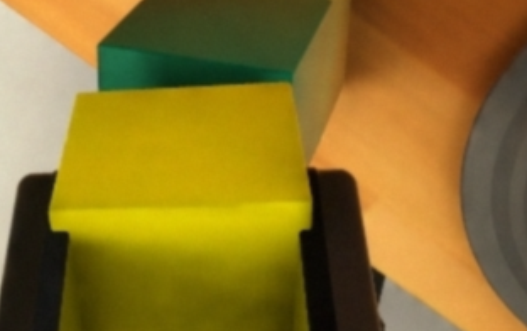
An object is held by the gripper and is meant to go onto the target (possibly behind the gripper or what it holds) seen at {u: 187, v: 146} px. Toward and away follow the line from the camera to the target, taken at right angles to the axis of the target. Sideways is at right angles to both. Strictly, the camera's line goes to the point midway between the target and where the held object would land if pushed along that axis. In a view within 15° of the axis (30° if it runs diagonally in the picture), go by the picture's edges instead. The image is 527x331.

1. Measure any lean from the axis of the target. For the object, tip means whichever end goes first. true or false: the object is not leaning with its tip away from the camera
false

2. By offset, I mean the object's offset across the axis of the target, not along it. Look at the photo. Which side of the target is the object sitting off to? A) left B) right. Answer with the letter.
B

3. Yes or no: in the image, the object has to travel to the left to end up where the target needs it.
Yes

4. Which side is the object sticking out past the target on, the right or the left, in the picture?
right

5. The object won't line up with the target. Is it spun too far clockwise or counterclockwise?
It's spun 4° too far counterclockwise.

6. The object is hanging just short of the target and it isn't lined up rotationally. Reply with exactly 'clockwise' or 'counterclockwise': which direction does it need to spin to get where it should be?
clockwise

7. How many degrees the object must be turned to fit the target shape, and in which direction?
4° clockwise

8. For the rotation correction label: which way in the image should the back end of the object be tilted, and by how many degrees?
Left, 16°

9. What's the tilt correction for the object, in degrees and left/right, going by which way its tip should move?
16° right
